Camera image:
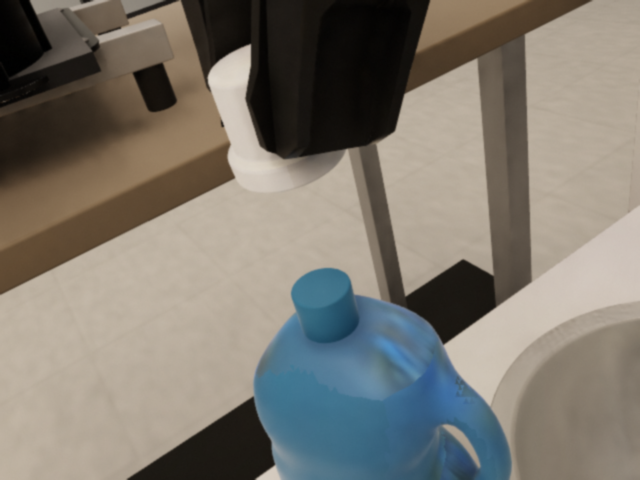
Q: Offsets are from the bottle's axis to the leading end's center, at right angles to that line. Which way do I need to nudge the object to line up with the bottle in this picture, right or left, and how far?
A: Left, 1.8 mm
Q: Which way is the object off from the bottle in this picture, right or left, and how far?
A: Right, 1.8 mm
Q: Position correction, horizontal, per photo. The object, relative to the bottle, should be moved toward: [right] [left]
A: Left
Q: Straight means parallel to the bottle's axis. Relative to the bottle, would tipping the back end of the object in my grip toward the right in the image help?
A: Yes
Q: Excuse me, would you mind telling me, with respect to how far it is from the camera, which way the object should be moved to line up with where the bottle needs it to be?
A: Nearer the camera
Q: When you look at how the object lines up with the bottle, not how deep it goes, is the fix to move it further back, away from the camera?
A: No
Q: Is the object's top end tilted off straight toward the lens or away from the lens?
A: Toward the lens, 3 degrees.
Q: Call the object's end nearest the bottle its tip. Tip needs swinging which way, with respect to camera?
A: Toward the camera.
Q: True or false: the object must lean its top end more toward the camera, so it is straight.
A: False
